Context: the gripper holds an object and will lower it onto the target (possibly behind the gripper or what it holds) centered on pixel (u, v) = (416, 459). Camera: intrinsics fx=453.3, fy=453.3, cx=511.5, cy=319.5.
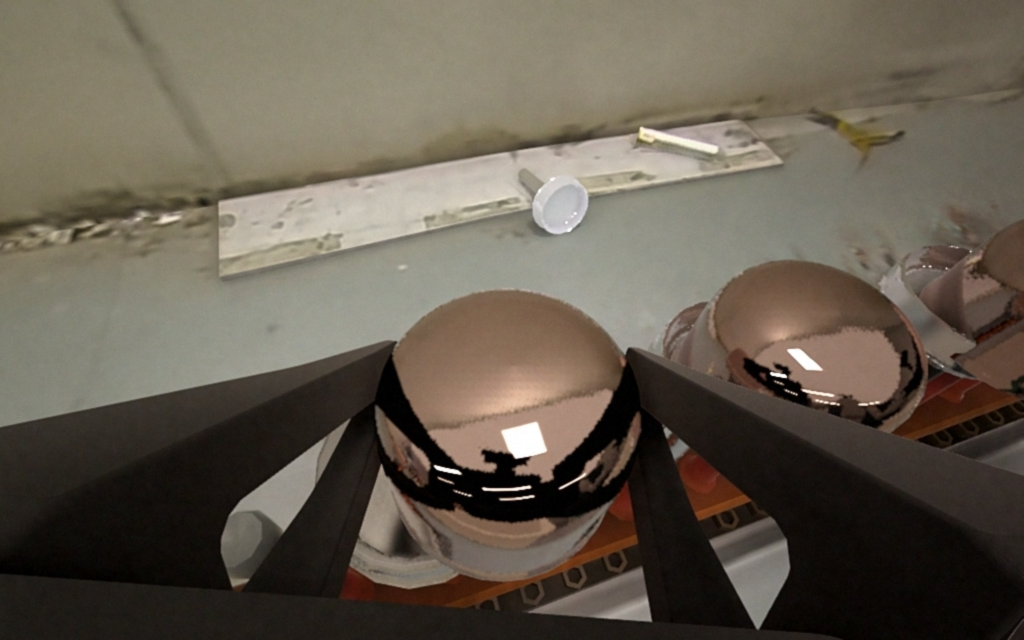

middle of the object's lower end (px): (502, 455)
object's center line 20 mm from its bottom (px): (506, 421)
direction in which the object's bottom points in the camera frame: [-0.06, 0.61, 0.79]
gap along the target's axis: 4 mm
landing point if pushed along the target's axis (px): (502, 461)
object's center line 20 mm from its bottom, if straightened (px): (505, 423)
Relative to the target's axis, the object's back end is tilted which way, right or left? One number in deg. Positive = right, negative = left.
1
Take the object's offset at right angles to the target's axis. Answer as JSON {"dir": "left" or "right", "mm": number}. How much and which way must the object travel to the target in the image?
{"dir": "left", "mm": 22}
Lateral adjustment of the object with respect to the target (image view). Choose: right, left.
Left
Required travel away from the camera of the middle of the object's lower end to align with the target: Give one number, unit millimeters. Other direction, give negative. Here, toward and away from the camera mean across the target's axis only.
4
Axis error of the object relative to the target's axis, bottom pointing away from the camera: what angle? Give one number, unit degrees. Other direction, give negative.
-1
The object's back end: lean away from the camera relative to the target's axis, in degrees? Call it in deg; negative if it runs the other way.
1
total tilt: 1°
